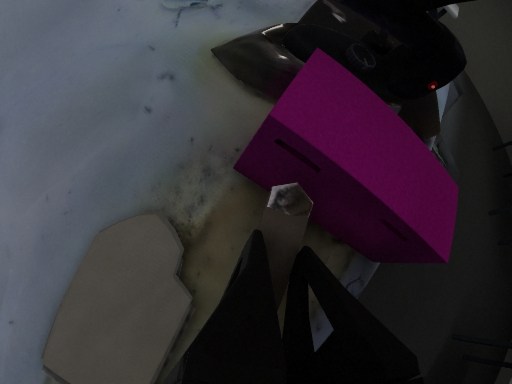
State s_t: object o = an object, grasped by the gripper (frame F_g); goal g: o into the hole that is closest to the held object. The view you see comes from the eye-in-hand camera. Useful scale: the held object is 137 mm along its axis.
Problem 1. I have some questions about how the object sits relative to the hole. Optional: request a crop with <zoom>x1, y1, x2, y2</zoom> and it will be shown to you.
<zoom>180, 80, 390, 290</zoom>
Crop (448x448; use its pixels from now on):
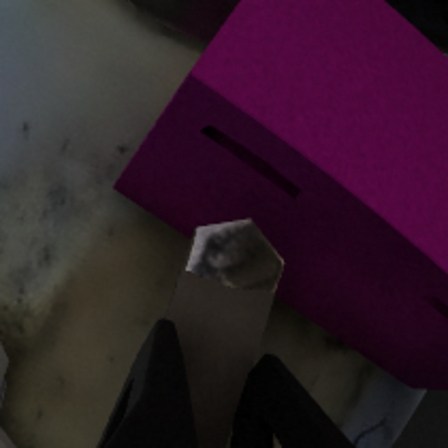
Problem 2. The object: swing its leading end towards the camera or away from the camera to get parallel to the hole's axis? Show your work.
If it were straight, the object would be seen about 64° from end-on
It's seen about 75° from end-on
Its back end leans 75 - 64 = 11° away from the camera, so its leading end points towards the camera
=> Away
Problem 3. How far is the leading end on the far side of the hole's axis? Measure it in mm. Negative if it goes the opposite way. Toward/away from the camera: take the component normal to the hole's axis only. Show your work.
Leading end at [249, 218], hole at [254, 161]
Gap along the axis ≈ 5.8 mm
Pushed straight in, it lands at [258, 200]
Its miss has a component of 32.2 px away from the camera
Scale that way ≈ 2.1 px/mm
Offset = 32.2 / 2.1 = 15.3 mm
=> +15.3
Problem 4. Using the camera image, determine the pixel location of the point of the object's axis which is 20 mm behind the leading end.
[225, 296]
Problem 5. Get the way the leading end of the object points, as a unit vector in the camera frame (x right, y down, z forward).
[0.31, -0.93, 0.17]
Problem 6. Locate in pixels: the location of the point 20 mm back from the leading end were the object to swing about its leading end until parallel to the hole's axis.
[212, 287]
